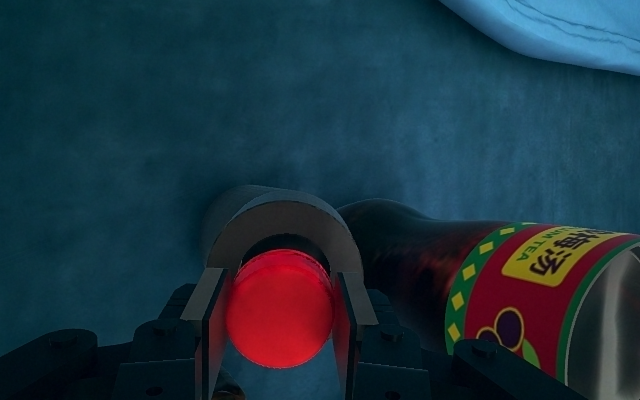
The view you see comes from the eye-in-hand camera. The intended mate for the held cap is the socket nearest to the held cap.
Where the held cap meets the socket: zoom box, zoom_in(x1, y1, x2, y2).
zoom_in(190, 190, 400, 400)
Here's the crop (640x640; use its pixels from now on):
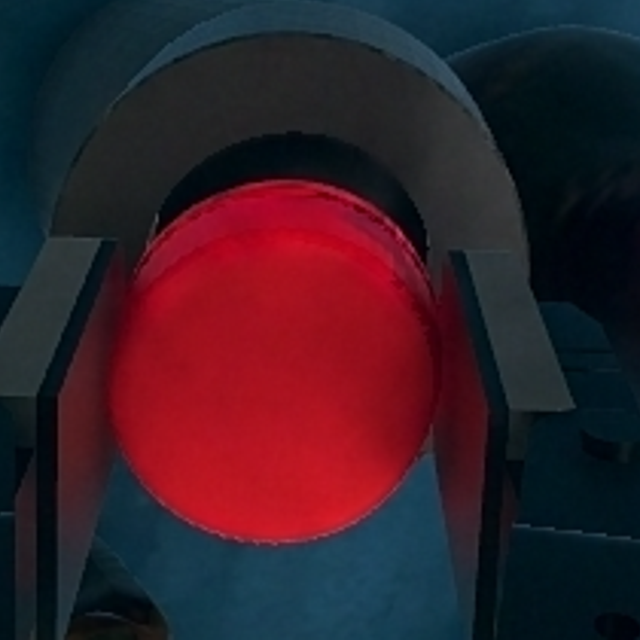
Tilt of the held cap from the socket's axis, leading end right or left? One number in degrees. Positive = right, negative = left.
-2
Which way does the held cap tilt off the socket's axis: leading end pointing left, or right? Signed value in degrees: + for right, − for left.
-2
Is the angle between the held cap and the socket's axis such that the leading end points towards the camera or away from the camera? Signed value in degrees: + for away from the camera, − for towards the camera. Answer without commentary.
-2
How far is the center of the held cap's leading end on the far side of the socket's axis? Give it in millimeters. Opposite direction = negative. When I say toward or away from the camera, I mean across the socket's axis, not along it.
0
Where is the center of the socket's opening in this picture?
(289, 271)
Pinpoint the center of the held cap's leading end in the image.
(281, 331)
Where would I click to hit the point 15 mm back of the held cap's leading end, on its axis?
(279, 389)
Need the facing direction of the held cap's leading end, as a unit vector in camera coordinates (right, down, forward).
[-0.06, -0.16, 0.98]
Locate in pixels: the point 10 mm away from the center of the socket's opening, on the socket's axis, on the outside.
(286, 296)
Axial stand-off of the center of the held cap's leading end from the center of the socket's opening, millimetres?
21 mm
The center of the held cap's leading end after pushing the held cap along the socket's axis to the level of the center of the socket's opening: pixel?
(288, 273)
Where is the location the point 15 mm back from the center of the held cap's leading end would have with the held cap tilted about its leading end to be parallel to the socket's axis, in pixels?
(275, 382)
